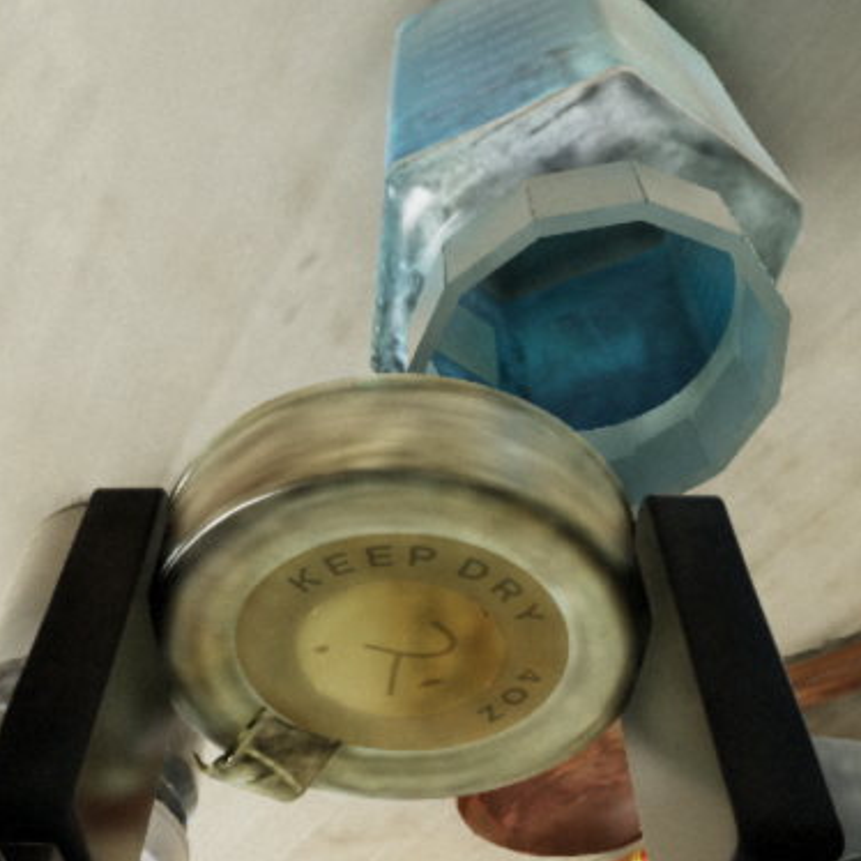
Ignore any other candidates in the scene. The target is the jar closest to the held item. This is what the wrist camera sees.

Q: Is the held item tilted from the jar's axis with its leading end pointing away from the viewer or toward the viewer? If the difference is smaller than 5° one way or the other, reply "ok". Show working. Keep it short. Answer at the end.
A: If it were straight, the held item would be seen about 43° from end-on
It's seen about 44° from end-on
Its rear end leans 44 - 43 = 1° away from the viewer, so its leading end points toward the viewer
=> ok

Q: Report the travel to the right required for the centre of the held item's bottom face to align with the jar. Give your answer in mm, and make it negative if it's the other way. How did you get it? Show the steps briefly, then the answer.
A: Leading end at (393, 572), jar at (592, 385)
Gap along the axis ≈ 24.3 mm
Pushed straight on, it lands at (396, 437)
Its miss has a component of 200.7 px to the left
Scale that way ≈ 8.6 px/mm
Offset = 200.7 / 8.6 = 23.3 mm
=> 23.3

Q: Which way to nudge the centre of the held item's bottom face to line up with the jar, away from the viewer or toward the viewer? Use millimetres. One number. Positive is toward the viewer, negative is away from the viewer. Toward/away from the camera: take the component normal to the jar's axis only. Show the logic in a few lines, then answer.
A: Leading end at (393, 572), jar at (592, 385)
Gap along the axis ≈ 24.3 mm
Pushed straight on, it lands at (396, 437)
Its miss has a component of 23.9 px away from the viewer
Scale that way ≈ 7.07 px/mm
Offset = 23.9 / 7.07 = 3.4 mm
=> 3.4

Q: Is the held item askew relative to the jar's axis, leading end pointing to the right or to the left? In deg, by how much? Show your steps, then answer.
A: Leading end at (393, 572)
10 mm back along its center line: (392, 644)
If it were straight, that would be at (391, 642)
The difference has a component of 0.4 px to the right
At about 10.29 px/mm, that's 0.4 / 10.29 = 0.0 mm
Its rear end leans asin(0.0 / 10) = 0° that way
=> 0°

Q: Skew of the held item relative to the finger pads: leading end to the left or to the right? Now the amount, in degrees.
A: 0°
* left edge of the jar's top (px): (409, 411)
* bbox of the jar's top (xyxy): [411, 204, 789, 524]
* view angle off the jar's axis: 34°
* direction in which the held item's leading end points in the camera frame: [0.07, -0.70, 0.71]
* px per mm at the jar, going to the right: 9.1
